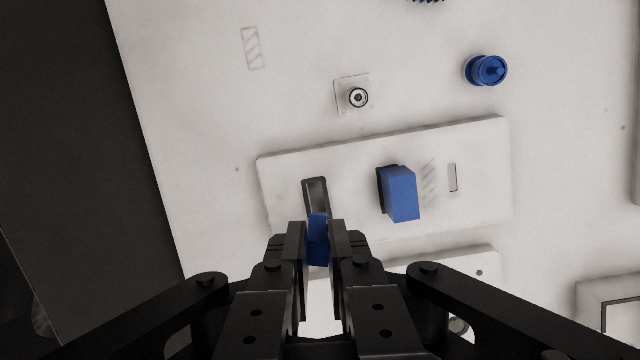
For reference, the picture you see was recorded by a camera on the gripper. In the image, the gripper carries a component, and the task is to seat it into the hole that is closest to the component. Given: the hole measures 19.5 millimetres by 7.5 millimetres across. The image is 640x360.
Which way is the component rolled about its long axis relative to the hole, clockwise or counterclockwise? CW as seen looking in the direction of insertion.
Clockwise
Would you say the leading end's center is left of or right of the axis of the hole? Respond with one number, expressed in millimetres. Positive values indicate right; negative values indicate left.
0
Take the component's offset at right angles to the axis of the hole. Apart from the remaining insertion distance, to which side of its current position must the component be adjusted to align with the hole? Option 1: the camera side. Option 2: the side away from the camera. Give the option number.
1
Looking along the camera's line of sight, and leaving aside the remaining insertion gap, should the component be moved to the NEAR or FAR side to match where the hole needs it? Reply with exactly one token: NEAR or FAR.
NEAR
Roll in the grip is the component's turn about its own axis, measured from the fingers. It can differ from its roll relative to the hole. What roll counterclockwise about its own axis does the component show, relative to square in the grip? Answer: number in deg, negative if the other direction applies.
-9
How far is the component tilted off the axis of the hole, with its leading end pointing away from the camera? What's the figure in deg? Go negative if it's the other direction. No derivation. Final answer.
+5
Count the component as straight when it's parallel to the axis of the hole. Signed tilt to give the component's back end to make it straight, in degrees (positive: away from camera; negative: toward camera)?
+5°
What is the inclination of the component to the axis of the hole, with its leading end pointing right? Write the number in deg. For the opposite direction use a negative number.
0
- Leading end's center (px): [316, 232]
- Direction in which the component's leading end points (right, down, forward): [-0.02, -0.18, 0.98]
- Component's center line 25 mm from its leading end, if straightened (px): [317, 257]
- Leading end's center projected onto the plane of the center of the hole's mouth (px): [316, 218]
